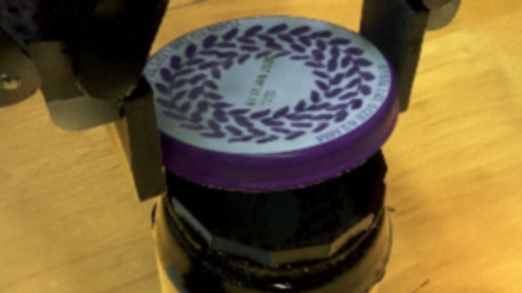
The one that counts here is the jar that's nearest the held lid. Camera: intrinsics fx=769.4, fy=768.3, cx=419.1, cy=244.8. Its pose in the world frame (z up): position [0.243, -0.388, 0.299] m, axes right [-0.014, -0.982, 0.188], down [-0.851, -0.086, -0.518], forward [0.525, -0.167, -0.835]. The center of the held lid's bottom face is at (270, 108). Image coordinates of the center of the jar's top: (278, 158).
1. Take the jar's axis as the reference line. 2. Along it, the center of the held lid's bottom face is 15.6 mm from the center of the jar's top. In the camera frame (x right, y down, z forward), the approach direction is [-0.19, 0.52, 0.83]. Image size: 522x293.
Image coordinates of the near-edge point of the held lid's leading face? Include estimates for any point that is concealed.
(260, 192)
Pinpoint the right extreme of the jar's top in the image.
(387, 165)
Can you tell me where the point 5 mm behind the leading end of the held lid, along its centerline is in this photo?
(268, 92)
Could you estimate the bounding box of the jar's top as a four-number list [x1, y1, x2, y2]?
[164, 78, 386, 252]
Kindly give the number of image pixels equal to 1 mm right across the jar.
3.7
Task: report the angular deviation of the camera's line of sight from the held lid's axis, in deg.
55.8°
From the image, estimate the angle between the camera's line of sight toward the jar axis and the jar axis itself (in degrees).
37.6°
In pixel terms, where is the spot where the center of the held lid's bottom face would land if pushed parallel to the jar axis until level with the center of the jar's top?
(268, 146)
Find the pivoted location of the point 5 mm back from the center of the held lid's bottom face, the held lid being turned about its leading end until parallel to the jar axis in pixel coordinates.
(270, 95)
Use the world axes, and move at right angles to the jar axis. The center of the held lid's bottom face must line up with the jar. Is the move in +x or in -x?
-x
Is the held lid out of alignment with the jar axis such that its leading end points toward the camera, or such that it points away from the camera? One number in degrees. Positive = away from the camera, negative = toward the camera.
-14.2
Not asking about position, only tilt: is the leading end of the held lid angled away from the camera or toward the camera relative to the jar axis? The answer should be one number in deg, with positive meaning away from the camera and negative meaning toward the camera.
-14.2
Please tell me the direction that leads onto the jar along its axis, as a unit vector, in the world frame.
[0.00, 0.00, -1.00]
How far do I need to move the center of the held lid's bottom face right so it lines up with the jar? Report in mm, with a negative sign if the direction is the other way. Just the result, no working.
2.9
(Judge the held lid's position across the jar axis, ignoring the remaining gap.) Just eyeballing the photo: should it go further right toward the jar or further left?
It should go further right.
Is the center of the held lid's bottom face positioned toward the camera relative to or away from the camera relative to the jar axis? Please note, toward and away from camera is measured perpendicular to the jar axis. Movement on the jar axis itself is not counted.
away
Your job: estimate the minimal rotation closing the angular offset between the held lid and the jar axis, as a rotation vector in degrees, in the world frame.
[9, -14, 0]
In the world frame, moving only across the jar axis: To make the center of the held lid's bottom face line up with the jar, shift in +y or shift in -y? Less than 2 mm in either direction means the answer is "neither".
-y
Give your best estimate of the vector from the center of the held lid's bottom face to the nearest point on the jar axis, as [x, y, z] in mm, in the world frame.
[-3.7, -3.0, 0.0]
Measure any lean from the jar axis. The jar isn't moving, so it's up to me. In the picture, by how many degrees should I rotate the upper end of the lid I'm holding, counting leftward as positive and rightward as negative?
-7.8°
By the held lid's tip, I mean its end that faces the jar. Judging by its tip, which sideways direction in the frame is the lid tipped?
Right
